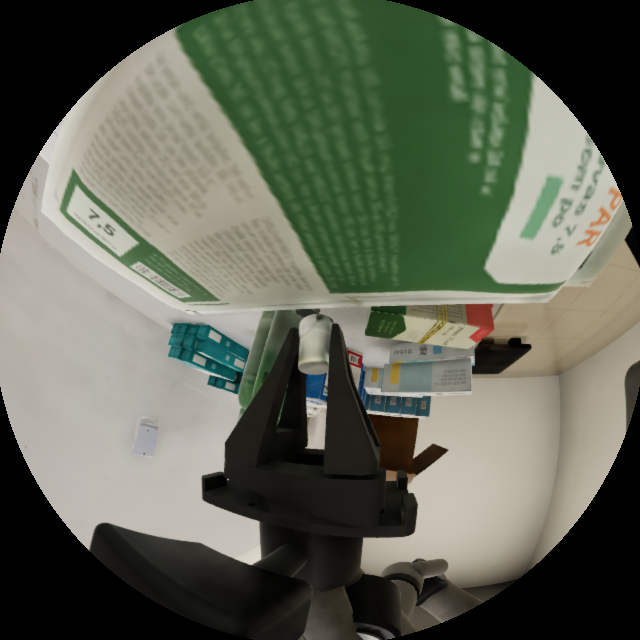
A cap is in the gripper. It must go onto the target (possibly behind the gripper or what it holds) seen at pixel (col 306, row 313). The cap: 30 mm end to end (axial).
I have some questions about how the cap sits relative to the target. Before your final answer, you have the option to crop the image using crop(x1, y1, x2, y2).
crop(250, 280, 360, 390)
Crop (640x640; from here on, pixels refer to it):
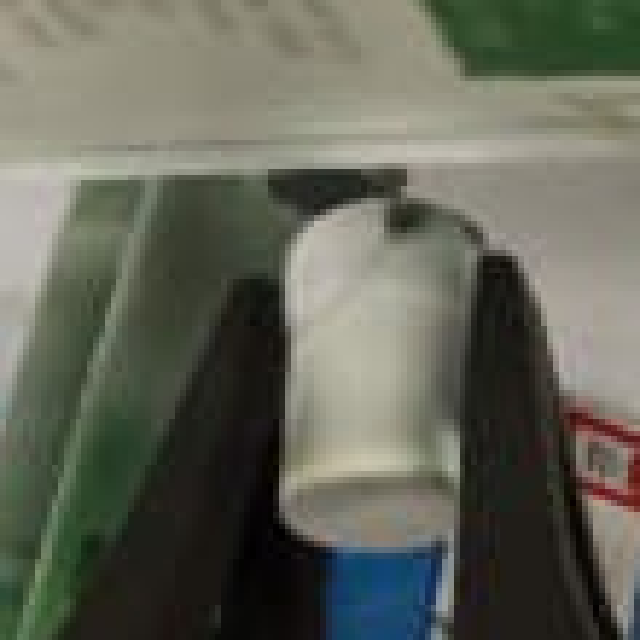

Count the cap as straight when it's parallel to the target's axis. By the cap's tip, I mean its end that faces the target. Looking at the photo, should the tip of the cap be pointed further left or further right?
It should be pointed further right.

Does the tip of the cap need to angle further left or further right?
Further right

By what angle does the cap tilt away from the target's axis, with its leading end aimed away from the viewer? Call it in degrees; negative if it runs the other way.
+13

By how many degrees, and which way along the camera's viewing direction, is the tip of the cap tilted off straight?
13° away from the camera
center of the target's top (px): (326, 192)
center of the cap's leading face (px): (388, 256)
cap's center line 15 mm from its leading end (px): (380, 381)
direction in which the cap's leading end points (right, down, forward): [0.05, -0.80, 0.60]
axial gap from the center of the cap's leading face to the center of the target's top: 6.0 mm
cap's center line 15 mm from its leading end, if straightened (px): (359, 391)
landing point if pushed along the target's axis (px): (400, 205)
